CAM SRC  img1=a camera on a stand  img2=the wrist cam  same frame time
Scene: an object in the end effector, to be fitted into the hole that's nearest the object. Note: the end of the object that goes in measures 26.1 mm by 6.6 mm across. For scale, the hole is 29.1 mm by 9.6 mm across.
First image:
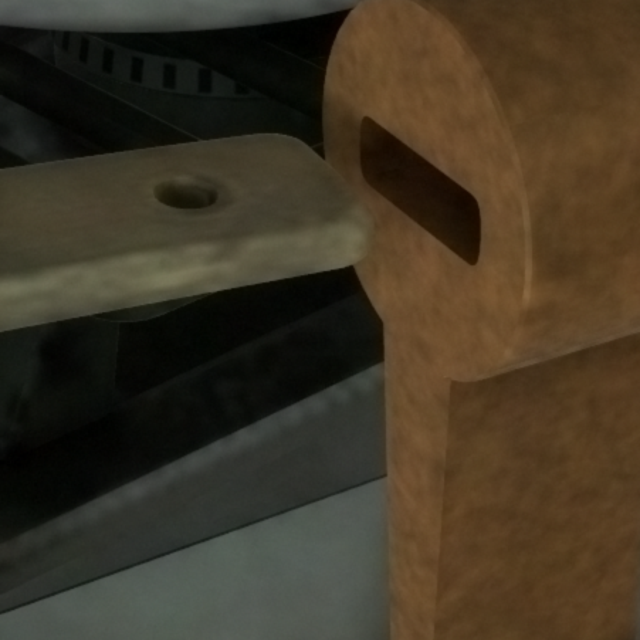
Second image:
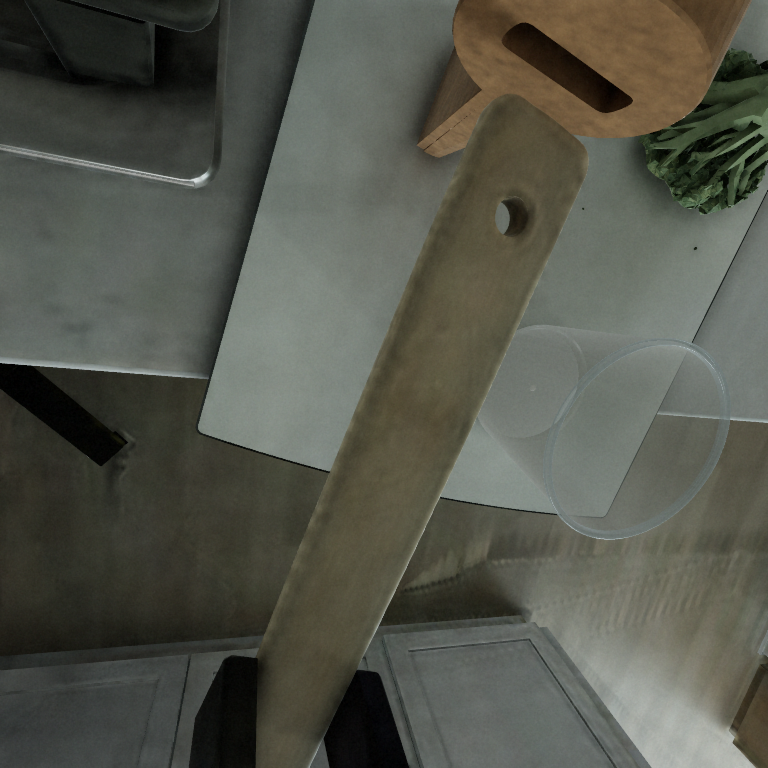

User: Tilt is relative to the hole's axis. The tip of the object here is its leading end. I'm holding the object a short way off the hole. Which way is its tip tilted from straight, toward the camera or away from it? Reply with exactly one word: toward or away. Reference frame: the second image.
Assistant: away
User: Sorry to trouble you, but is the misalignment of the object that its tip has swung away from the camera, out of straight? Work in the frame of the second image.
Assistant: Yes
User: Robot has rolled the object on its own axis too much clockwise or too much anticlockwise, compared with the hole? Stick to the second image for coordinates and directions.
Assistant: clockwise
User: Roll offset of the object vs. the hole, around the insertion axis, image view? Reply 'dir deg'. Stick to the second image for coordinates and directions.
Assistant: cw 3
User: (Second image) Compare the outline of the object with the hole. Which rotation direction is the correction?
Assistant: Counterclockwise
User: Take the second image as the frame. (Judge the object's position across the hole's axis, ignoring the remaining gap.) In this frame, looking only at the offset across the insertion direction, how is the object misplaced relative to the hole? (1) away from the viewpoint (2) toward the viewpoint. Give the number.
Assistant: 2
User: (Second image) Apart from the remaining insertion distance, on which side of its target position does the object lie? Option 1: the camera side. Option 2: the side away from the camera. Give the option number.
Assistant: 1
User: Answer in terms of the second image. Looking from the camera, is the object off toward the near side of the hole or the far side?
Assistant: Near side
